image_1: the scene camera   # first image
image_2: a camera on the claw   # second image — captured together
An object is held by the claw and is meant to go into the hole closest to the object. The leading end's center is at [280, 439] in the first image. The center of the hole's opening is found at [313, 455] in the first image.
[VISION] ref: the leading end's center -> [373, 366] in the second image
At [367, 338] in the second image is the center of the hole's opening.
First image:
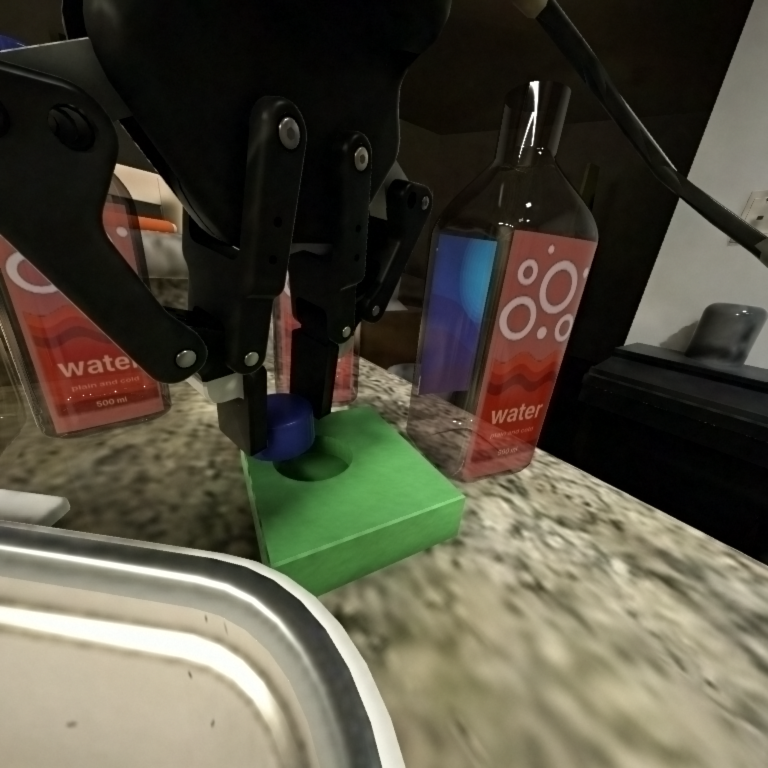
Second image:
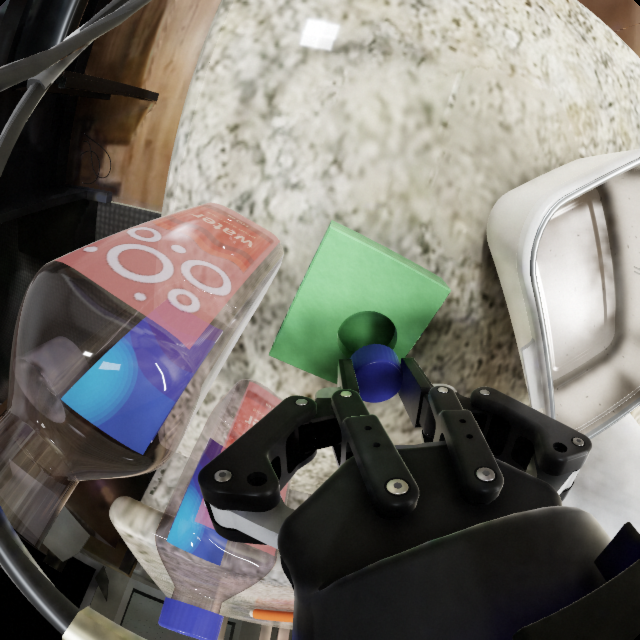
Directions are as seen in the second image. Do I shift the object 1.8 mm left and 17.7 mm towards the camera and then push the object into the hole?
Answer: No. Tilt the object's rear end 4° left, pivoting on its leading end. Then make that move, and slide it straight in.
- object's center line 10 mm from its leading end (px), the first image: [278, 420]
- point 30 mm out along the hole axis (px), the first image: [313, 394]
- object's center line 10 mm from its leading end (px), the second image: [375, 376]
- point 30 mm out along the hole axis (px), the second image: [370, 369]
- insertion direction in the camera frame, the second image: [0.08, -0.45, 0.89]
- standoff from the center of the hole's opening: 3.4 mm
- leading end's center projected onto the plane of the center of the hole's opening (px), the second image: [373, 363]
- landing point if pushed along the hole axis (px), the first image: [280, 445]
